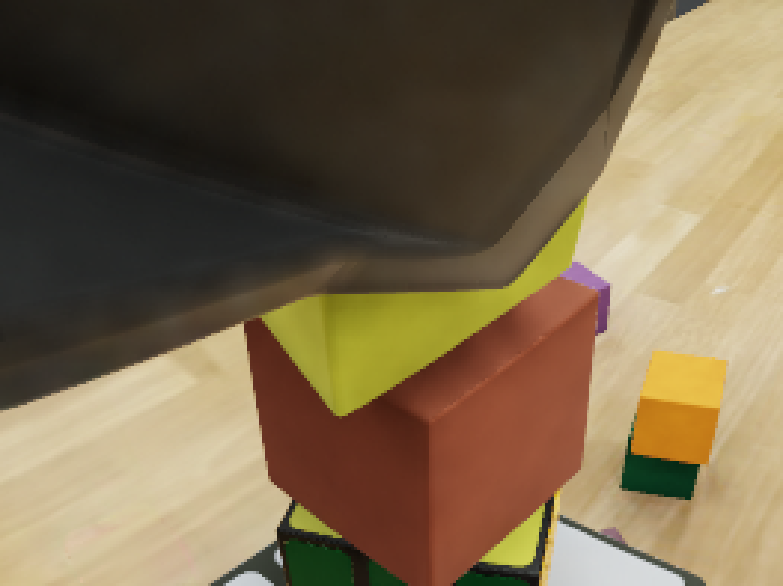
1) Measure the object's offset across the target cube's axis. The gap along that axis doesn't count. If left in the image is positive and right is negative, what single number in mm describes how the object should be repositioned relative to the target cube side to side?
-4.0 mm
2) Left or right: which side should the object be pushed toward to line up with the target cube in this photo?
right
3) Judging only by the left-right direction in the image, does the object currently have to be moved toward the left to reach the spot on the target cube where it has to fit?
No
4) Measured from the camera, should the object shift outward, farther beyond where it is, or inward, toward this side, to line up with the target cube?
Outward
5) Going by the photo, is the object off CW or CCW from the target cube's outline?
It's off 9° CW.
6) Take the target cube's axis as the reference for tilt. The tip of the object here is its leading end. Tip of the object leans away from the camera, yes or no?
Yes
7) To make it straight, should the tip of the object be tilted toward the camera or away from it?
The tip should be tilted 23° toward the camera.
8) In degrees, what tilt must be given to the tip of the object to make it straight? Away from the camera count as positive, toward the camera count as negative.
-23°
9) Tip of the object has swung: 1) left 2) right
1
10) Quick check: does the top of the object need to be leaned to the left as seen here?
Yes.
